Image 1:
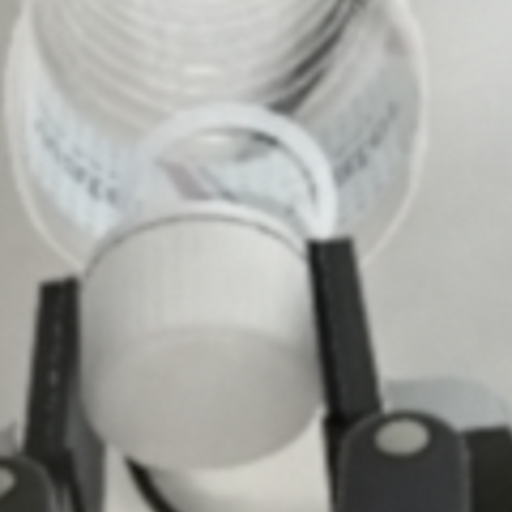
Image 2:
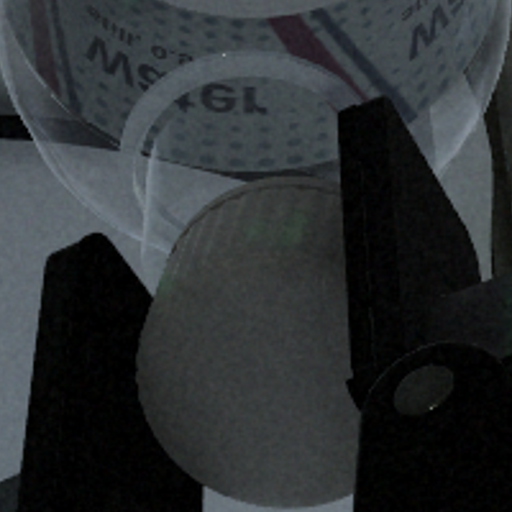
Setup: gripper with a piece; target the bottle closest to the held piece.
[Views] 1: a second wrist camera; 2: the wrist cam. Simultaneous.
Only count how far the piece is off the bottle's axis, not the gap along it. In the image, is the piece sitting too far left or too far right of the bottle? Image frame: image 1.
Left
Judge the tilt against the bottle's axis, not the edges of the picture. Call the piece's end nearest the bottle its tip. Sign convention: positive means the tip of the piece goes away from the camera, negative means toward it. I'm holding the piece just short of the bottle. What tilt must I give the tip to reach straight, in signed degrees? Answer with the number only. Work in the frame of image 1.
18
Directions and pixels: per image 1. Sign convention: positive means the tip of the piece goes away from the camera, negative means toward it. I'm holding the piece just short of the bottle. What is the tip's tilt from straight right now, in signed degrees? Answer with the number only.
-18
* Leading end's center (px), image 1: x=197, y=283
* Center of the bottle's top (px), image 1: x=233, y=271
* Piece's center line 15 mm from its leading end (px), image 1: x=202, y=382
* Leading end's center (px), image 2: x=297, y=303
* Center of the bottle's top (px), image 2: x=249, y=265
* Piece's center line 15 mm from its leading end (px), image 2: x=282, y=372
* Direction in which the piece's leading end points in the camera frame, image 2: [0.09, -0.41, 0.91]
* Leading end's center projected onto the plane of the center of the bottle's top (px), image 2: x=296, y=265
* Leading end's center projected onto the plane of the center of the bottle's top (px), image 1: x=196, y=259
